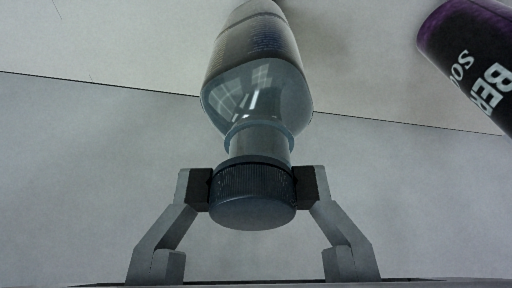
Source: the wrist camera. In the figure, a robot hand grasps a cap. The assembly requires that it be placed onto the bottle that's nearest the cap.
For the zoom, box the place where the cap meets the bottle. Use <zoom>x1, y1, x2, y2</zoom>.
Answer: <zoom>180, 130, 330, 280</zoom>
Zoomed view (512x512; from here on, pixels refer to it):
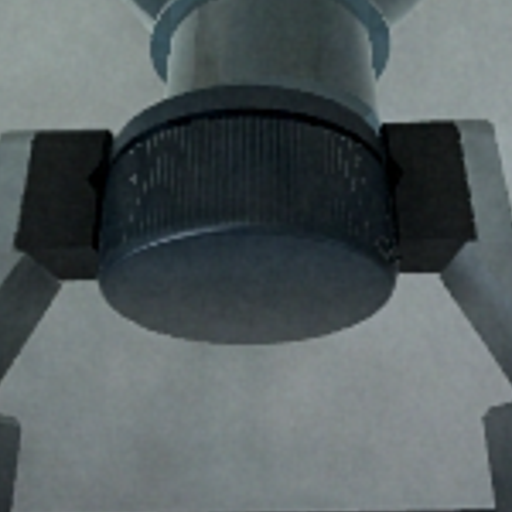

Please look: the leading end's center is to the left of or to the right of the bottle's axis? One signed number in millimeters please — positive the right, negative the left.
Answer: -3.5

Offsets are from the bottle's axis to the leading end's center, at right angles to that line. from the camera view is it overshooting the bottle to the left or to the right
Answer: to the left

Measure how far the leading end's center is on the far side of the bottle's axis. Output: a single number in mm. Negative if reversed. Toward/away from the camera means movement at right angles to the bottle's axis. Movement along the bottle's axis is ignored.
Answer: -0.4

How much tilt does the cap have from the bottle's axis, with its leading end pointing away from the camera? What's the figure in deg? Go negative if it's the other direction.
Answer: 1
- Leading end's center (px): (248, 167)
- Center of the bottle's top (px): (271, 142)
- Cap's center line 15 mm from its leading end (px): (247, 267)
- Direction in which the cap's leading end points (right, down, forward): [-0.01, -0.76, 0.65]
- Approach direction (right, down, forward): [-0.01, -0.77, 0.64]
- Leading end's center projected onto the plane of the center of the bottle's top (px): (248, 141)
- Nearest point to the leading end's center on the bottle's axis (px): (272, 168)
